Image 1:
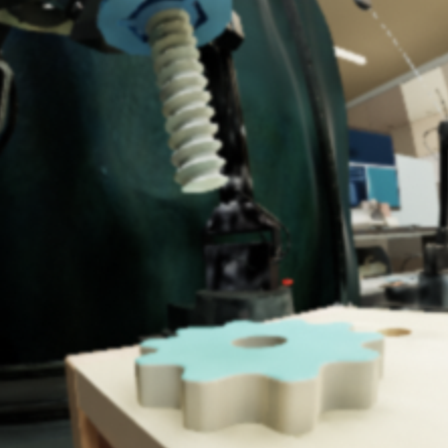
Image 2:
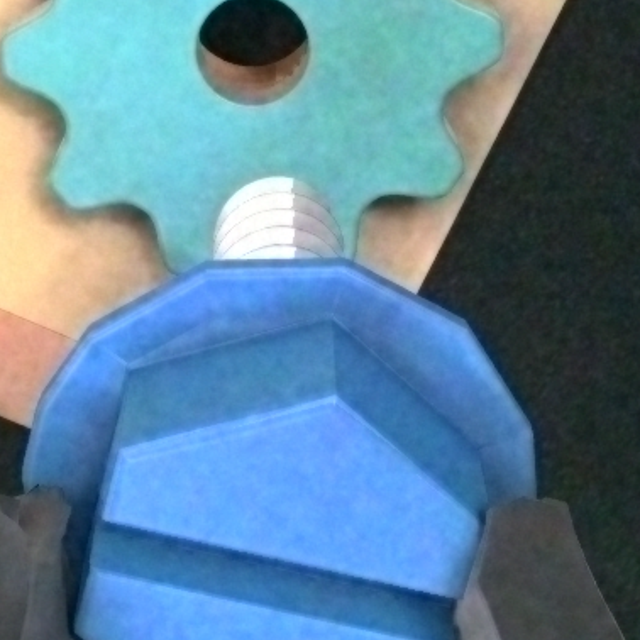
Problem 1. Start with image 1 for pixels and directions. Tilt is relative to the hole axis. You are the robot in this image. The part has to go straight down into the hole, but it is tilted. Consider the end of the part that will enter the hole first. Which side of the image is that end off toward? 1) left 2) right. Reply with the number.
2
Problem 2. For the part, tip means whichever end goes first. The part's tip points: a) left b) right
b
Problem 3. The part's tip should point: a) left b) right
a
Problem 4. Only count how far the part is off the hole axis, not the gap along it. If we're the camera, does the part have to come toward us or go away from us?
toward us
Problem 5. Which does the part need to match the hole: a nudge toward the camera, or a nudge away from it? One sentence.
It needs a nudge toward the camera.
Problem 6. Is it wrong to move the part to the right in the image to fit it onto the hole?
No
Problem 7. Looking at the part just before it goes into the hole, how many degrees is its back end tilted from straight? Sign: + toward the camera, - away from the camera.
-2°
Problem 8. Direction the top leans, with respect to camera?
Away from the camera.
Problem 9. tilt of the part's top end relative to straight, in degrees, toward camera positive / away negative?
-2°
